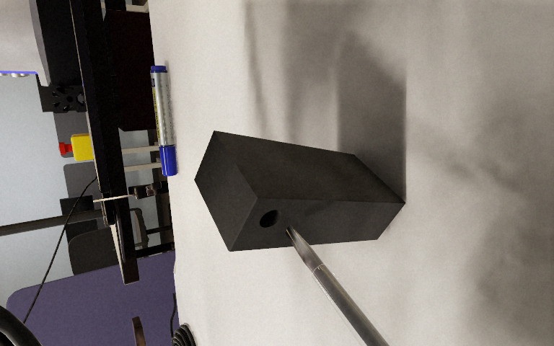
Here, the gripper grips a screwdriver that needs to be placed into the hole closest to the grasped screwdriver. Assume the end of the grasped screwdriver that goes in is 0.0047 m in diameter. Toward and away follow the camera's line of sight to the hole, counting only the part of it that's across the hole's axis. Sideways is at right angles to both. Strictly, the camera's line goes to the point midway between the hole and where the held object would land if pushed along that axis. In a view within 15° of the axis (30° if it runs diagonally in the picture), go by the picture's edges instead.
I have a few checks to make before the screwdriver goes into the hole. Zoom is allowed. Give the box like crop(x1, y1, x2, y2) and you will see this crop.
crop(220, 166, 400, 346)
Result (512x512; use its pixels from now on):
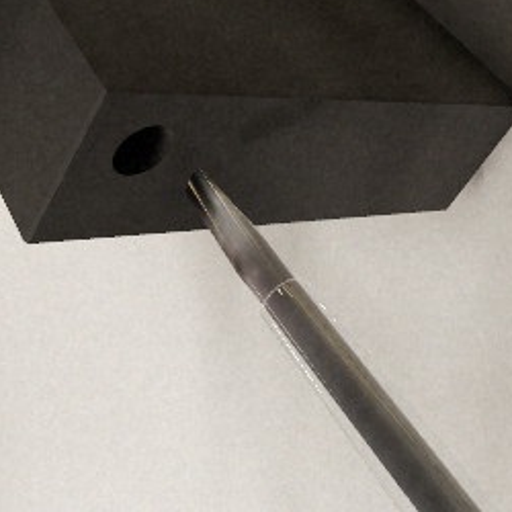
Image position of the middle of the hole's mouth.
(143, 150)
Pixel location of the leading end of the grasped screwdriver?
(192, 179)
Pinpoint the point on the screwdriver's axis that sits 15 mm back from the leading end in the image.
(291, 307)
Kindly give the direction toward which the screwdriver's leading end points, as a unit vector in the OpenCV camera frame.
[-0.50, -0.57, 0.65]
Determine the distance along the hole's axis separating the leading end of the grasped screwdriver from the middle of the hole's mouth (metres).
0.0023
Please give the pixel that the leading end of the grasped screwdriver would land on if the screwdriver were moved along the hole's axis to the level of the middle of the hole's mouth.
(180, 162)
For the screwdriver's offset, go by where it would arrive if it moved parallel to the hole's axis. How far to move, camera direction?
4.7 mm toward the camera.
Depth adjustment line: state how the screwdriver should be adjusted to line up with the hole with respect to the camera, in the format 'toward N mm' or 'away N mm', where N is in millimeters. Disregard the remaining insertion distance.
toward 4.7 mm
